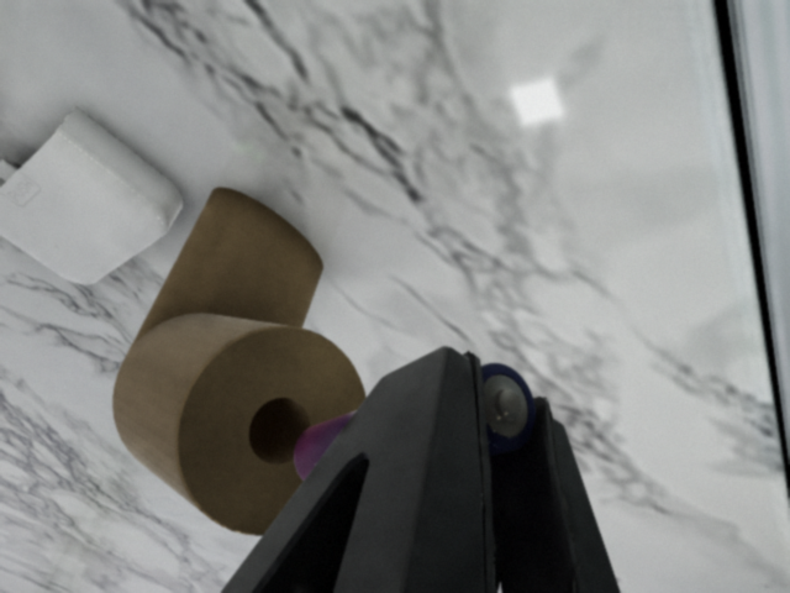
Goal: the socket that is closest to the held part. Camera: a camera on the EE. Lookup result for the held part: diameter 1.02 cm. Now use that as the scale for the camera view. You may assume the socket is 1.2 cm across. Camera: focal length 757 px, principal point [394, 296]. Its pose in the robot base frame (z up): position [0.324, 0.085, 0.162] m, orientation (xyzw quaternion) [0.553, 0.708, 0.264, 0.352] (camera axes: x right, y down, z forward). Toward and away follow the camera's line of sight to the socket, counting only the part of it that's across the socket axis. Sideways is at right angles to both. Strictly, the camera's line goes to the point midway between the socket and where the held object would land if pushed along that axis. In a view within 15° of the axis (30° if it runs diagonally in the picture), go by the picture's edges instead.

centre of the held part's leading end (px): [320, 457]
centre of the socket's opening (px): [280, 430]
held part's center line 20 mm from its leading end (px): [391, 437]
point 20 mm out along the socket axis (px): [333, 453]
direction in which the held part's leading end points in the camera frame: [-0.56, 0.30, 0.77]
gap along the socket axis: 19.2 mm
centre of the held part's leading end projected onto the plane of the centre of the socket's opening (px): [270, 435]
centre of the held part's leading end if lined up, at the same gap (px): [331, 452]
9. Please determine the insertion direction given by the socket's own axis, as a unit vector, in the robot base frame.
[0.72, -0.55, -0.42]
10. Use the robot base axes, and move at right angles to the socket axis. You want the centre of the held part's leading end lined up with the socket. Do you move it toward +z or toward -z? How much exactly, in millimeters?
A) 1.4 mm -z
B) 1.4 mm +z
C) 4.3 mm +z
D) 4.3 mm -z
A
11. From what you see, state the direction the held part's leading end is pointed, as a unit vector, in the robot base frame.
[0.87, -0.48, -0.13]
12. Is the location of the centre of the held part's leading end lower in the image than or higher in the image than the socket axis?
lower
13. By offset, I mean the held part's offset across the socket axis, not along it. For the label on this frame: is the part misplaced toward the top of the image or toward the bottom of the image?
Bottom
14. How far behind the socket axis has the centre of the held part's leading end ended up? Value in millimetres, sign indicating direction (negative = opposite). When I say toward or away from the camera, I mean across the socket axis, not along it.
-1.5
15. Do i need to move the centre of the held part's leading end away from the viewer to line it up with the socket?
yes
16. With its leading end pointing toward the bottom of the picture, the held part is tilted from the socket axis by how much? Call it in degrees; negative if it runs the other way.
19
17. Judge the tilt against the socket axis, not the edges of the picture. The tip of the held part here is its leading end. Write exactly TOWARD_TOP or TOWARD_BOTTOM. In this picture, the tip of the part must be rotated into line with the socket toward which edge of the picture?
TOWARD_TOP
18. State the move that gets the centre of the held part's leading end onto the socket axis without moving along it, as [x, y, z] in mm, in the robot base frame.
[0.3, 1.5, -1.4]
